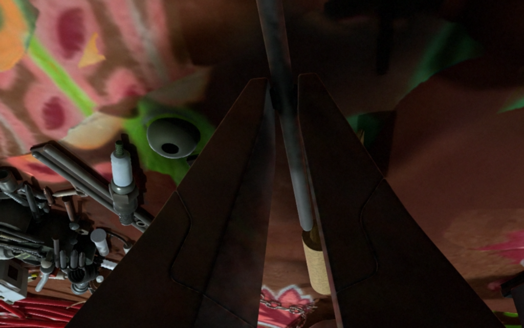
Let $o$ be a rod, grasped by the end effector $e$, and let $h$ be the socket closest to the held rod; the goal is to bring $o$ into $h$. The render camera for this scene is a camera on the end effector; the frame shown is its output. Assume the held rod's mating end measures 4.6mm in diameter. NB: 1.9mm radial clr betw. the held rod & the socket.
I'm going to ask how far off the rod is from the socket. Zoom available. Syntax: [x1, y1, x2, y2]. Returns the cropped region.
[240, 170, 390, 320]
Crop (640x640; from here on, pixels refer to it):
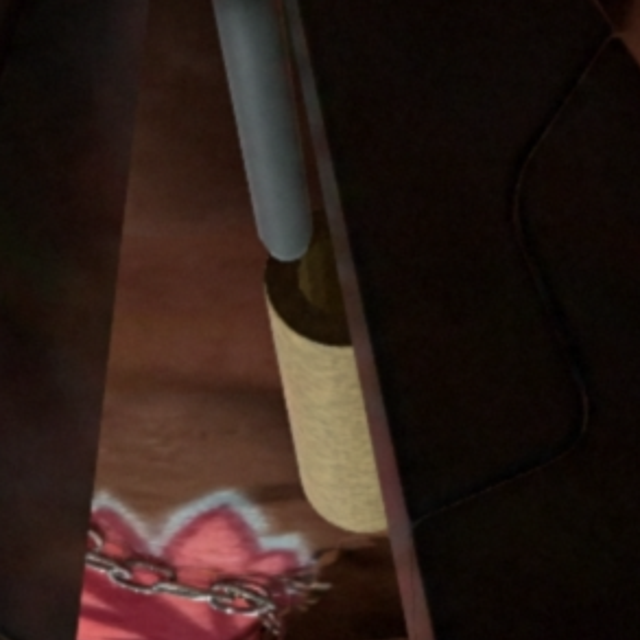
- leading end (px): (289, 249)
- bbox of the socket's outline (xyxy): [298, 236, 385, 314]
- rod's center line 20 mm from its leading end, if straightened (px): (269, 129)
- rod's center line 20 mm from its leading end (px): (269, 131)
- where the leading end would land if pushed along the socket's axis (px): (305, 351)

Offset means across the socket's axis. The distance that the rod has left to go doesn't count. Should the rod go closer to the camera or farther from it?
Farther

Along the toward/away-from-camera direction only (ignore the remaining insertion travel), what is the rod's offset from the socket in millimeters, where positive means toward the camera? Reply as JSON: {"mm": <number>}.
{"mm": 7}
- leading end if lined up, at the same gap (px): (329, 168)
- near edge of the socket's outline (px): (347, 315)
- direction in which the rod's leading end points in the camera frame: [0.17, 0.57, 0.80]

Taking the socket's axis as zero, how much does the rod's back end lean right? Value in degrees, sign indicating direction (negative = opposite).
0
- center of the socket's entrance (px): (341, 275)
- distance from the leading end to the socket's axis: 9 mm
